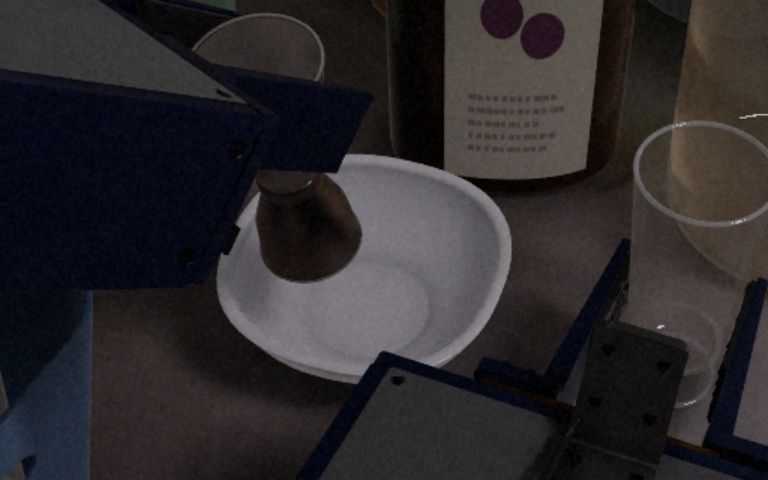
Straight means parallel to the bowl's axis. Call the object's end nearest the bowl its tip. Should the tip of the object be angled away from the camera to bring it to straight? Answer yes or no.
no
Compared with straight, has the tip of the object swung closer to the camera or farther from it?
farther
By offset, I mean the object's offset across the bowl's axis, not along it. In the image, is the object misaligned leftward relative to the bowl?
Yes
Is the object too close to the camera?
Yes.
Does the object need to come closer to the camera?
No.
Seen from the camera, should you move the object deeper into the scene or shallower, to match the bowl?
Deeper
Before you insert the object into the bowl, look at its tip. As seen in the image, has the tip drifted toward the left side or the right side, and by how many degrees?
The right side, 8 degrees
